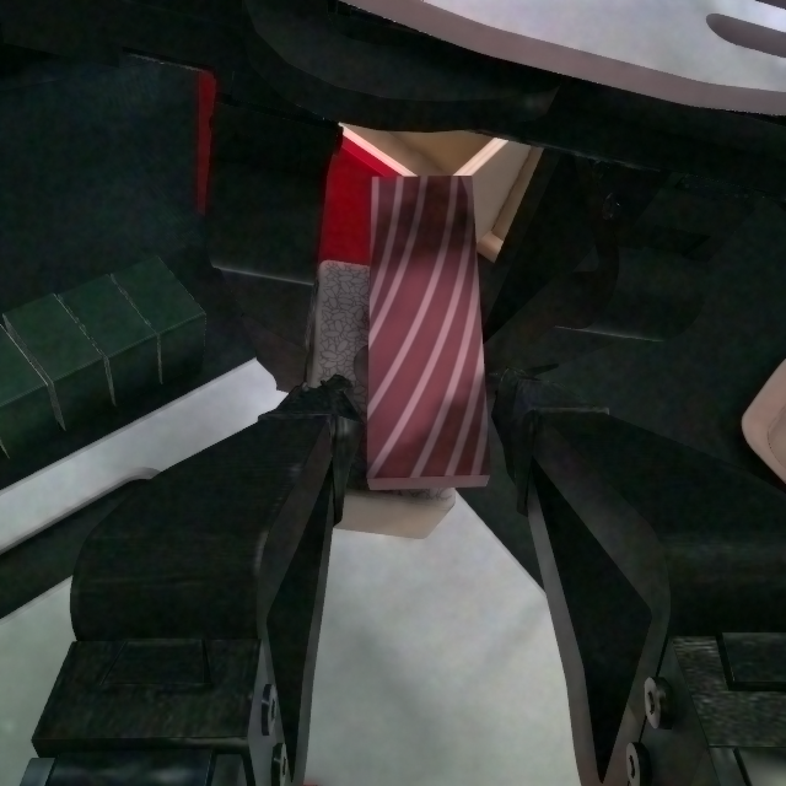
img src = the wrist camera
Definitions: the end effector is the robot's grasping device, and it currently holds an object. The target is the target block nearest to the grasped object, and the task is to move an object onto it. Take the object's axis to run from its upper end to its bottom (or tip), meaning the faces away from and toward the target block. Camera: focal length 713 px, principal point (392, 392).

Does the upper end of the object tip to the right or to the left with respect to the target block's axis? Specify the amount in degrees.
12 deg left
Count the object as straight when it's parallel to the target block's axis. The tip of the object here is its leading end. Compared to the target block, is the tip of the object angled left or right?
Right.
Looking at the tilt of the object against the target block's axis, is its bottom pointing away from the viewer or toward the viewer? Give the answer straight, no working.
Away
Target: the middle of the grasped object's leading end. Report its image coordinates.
(425, 333)
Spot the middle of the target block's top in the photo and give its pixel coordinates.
(385, 365)
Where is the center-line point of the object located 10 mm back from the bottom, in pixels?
(425, 311)
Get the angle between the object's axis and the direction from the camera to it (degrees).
28
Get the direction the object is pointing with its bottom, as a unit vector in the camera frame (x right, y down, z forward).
[0.04, 0.40, 0.92]
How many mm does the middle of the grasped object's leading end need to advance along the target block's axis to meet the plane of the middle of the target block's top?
16.9 mm
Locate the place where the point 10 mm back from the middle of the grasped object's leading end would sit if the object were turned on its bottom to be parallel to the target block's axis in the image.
(437, 307)
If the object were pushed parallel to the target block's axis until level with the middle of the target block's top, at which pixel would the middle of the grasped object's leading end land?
(406, 372)
